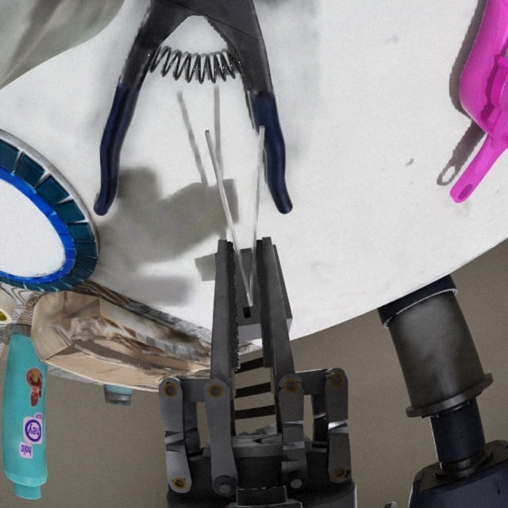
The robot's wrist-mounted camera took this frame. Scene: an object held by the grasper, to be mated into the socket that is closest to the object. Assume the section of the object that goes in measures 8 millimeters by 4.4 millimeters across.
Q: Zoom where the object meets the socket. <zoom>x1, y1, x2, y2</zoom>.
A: <zoom>200, 250, 300, 350</zoom>
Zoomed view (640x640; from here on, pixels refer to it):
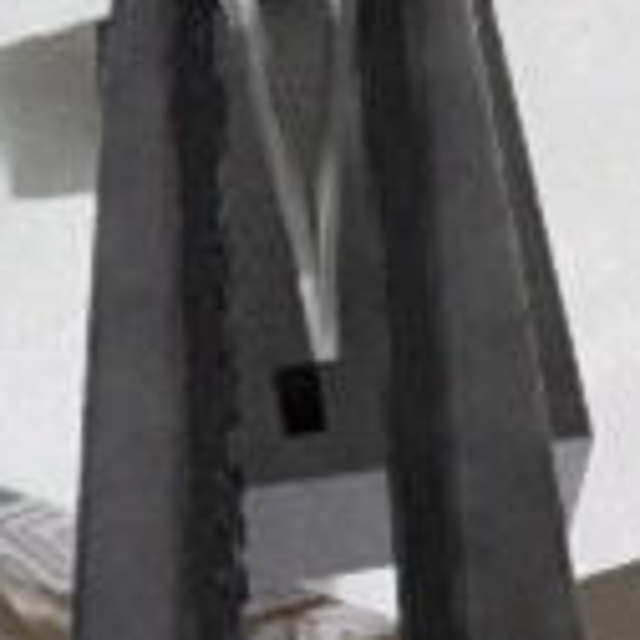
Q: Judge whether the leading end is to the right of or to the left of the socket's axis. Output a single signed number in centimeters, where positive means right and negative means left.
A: 0.41
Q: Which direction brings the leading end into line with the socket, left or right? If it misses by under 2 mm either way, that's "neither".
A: left
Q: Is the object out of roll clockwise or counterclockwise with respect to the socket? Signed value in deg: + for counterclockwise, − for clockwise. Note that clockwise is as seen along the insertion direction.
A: -4
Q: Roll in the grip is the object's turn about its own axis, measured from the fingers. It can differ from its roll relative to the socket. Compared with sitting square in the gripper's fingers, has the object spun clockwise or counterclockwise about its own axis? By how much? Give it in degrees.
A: 1 degree counterclockwise
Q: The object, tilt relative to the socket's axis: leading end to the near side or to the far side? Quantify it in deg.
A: 1 degree to the near side
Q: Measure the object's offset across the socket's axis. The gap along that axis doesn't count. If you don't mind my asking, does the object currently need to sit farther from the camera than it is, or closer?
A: closer
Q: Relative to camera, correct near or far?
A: Near
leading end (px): (324, 336)
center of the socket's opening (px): (299, 399)
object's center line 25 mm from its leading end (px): (314, 234)
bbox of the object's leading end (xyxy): [311, 309, 338, 363]
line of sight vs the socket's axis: 23 degrees
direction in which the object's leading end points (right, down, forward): [0.03, 0.58, 0.81]
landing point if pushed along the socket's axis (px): (326, 347)
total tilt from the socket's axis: 1 degree
